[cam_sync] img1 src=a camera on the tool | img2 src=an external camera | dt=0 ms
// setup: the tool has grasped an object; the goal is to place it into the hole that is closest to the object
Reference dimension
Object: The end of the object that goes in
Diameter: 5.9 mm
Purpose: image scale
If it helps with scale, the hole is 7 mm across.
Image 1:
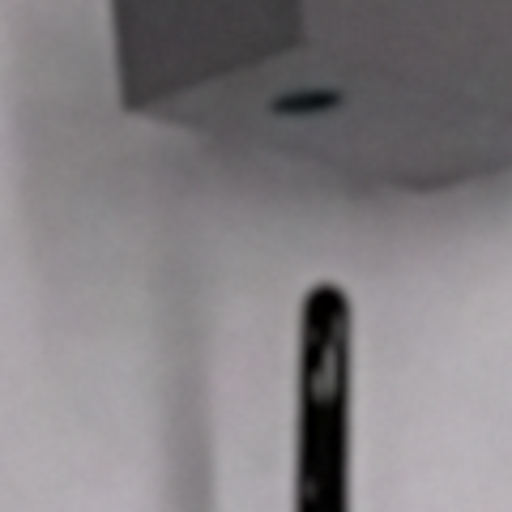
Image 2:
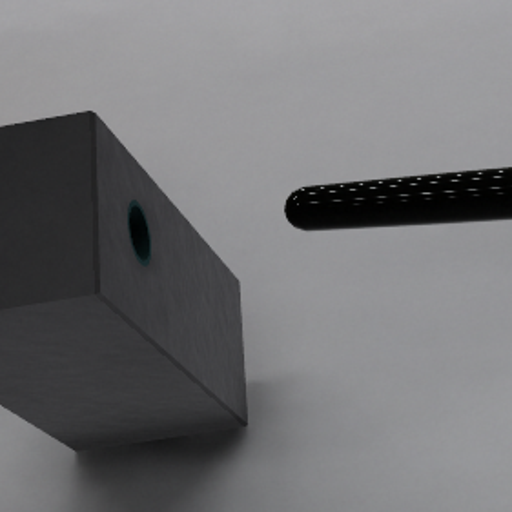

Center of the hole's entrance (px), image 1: [306, 102]
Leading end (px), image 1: [326, 283]
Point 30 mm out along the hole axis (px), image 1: [335, 388]
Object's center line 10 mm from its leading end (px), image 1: [324, 378]
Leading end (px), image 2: [285, 210]
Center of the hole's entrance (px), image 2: [139, 233]
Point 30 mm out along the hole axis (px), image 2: [373, 194]
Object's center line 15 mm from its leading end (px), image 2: [403, 201]
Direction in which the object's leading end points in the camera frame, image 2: [-0.98, 0.06, 0.21]
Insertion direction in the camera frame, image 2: [-0.98, 0.15, 0.13]
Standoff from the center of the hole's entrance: 18.8 mm
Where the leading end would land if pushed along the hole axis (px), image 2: [140, 234]
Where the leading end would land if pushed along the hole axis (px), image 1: [308, 103]
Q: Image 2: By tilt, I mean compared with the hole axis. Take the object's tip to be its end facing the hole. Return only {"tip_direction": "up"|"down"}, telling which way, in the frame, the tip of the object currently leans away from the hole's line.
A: {"tip_direction": "up"}
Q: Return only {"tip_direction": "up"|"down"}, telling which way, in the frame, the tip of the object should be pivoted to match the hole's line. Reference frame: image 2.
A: {"tip_direction": "down"}
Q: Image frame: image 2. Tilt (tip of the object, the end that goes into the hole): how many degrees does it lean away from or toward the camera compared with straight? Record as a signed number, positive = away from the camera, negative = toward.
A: 5°
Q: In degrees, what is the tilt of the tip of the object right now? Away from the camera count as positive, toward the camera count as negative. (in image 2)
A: +5°
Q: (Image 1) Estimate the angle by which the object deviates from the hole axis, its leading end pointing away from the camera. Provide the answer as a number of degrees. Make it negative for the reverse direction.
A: -1
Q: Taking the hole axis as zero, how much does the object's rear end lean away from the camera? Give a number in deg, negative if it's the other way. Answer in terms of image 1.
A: 1
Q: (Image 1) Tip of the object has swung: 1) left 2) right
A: 2
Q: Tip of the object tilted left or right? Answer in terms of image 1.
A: Right
